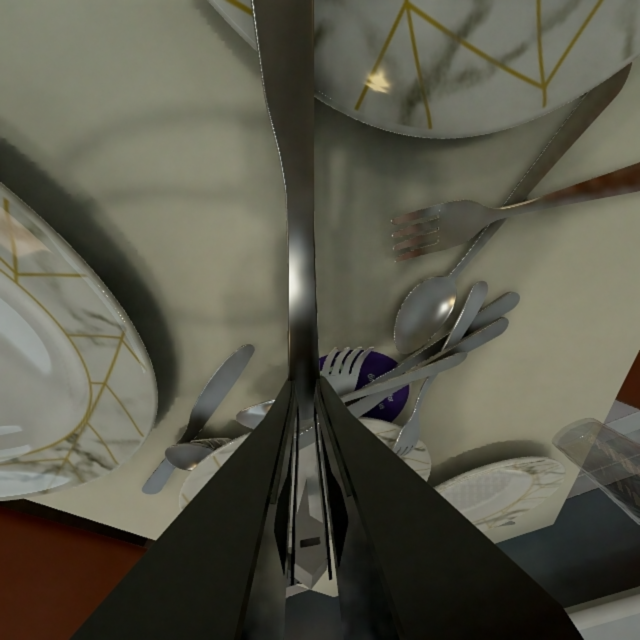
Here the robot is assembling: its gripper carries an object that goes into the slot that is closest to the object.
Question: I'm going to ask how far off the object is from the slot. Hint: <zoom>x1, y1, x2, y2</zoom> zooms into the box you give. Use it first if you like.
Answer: <zoom>100, 270, 460, 630</zoom>
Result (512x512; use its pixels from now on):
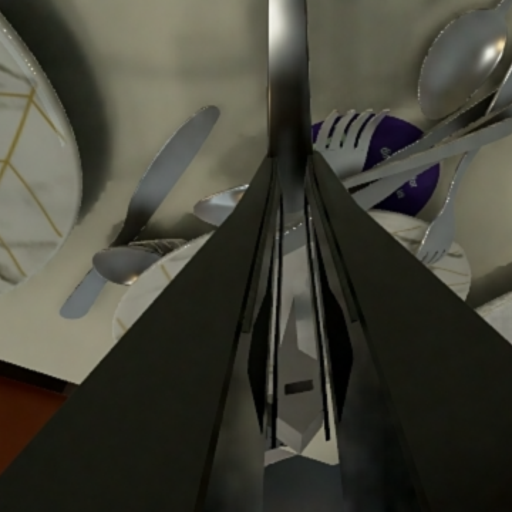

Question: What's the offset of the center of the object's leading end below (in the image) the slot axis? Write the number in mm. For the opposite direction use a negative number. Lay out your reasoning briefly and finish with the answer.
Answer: Leading end at (292, 210), slot at (299, 387)
Gap along the axis ≈ 156.4 mm
Pushed straight in, it lands at (289, 374)
Its miss has a component of 12.7 px toward the top of the picture
Scale that way ≈ 2.38 px/mm
Offset = 12.7 / 2.38 = 5.3 mm
Answer: -5.3

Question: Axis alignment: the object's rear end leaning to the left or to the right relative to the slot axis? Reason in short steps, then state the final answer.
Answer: Leading end at (292, 210)
50 mm back along its center line: (287, 89)
If it were straight, that would be at (294, 96)
The difference has a component of 7.4 px to the left
At about 3.29 px/mm, that's 7.4 / 3.29 = 2.2 mm
Its rear end leans asin(2.2 / 50) = 3° that way, so its leading end points to the right
Answer: Left

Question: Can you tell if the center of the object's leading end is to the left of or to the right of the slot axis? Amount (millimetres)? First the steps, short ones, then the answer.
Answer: Leading end at (292, 210), slot at (299, 387)
Gap along the axis ≈ 156.4 mm
Pushed straight in, it lands at (289, 374)
Its miss has a component of 9.9 px to the left
Scale that way ≈ 1.59 px/mm
Offset = 9.9 / 1.59 = 6.2 mm
Answer: Left, 6.2 mm

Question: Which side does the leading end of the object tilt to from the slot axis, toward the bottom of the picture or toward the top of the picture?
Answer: Down
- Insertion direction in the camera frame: [-0.04, 0.90, 0.44]
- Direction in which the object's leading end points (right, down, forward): [0.00, 0.94, 0.35]
